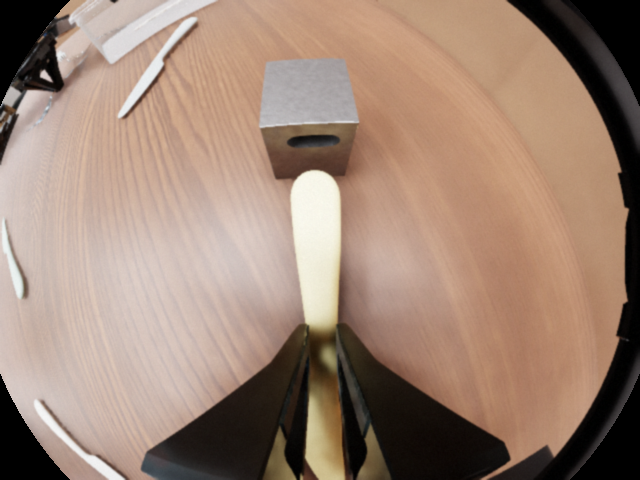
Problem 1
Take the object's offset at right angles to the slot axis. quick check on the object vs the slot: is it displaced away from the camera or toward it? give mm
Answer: away from the camera, 12.9 mm
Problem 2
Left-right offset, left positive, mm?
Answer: 0.8 mm
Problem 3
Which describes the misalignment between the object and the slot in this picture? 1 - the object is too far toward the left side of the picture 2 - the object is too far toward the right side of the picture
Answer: 1
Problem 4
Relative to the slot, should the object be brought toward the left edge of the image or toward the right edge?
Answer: It should be brought toward the right edge.
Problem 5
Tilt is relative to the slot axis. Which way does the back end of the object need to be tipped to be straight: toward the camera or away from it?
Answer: The back end needs to be tipped toward the camera.
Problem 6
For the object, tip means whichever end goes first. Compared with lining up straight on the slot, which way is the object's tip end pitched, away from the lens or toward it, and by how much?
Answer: Toward the lens, 3°
